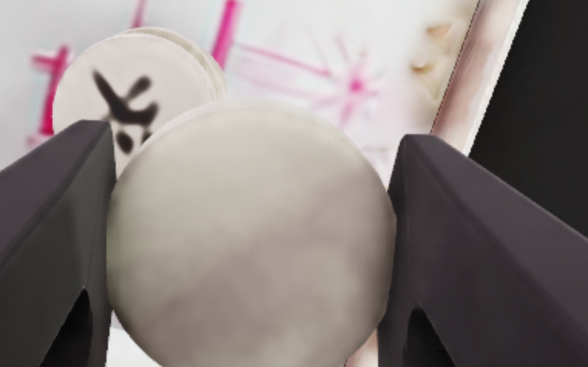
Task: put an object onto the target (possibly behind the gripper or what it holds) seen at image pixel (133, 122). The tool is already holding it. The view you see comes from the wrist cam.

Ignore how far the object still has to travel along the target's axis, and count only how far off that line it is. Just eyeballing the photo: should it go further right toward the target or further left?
It should go further left.

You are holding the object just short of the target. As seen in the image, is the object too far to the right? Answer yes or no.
Yes

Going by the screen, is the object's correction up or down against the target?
The correction is up on the screen.

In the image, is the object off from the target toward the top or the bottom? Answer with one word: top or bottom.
bottom

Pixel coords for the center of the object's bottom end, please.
[247, 228]

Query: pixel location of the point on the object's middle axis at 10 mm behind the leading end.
[248, 259]

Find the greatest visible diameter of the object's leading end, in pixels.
264

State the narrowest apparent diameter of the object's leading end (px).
252

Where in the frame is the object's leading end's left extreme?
[116, 226]

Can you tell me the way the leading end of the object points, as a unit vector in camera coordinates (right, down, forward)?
[0.06, -0.27, 0.96]

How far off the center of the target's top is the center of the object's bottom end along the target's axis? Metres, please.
Hard to tell when looking along the axis: roughly 0.0380 to 0.0510 m. A look from the side would settle it.

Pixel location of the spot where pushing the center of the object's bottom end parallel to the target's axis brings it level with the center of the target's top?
[243, 147]
